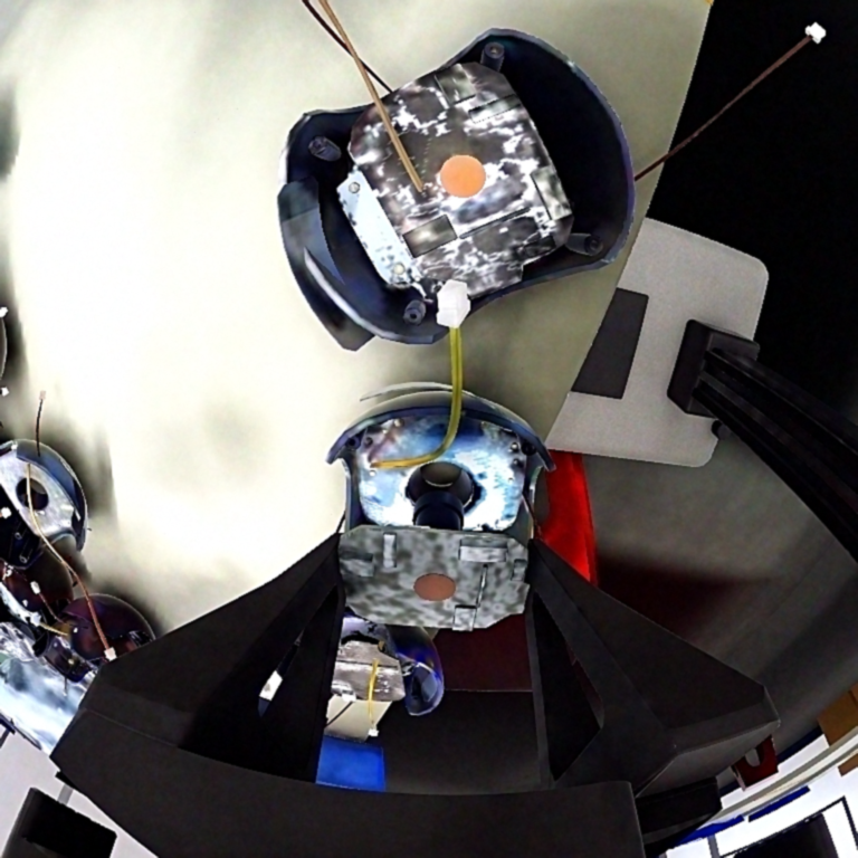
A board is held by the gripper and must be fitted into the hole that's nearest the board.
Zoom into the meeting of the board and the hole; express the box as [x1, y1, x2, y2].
[310, 400, 540, 630]
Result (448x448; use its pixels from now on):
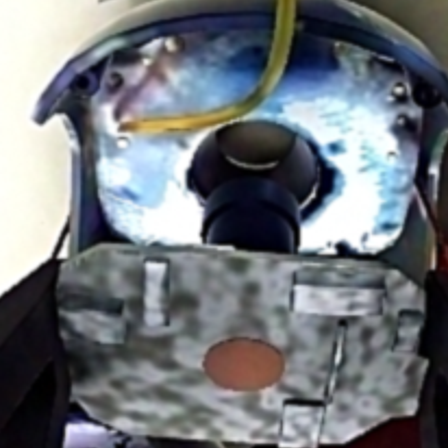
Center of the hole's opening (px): x=254, y=175
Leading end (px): x=252, y=213
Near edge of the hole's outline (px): x=257, y=120
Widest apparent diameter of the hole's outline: 128 px
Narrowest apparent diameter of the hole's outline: 104 px
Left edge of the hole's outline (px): x=189, y=171
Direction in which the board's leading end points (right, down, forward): [0.05, -0.46, 0.88]
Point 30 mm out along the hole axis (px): x=248, y=285
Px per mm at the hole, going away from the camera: 4.4
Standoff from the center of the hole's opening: 16.2 mm
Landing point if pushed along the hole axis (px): x=254, y=159

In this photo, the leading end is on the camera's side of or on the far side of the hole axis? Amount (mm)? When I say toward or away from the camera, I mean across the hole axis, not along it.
Camera's side, 3.5 mm

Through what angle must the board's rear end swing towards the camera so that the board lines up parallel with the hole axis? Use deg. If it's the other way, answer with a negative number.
1

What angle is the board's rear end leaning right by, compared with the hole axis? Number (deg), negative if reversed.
0
